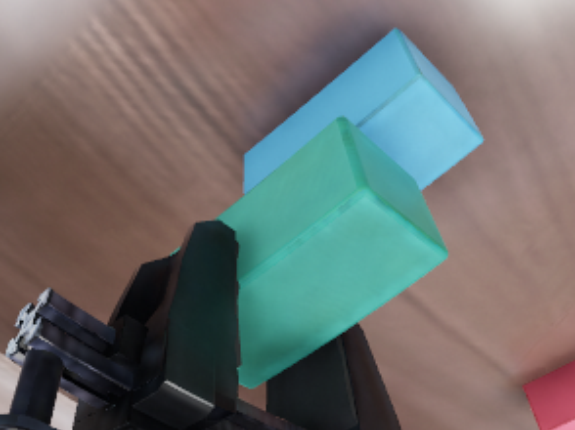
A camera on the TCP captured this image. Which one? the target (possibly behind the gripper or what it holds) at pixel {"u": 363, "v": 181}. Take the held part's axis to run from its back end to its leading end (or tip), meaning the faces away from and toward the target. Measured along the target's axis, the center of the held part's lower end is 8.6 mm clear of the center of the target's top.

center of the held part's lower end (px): (288, 222)
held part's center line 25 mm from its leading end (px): (299, 294)
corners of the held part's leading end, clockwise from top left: (163, 257), (341, 111), (418, 179), (245, 309)
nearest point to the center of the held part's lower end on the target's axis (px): (369, 202)
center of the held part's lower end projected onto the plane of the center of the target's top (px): (286, 200)
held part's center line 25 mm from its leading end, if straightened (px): (294, 296)
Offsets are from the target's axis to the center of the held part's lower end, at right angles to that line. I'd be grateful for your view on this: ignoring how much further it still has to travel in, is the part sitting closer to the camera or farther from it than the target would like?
farther
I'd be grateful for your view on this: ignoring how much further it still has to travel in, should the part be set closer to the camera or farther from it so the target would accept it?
closer
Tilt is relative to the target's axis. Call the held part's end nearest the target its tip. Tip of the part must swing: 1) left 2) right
2
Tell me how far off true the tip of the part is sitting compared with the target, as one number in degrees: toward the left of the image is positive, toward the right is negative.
2°
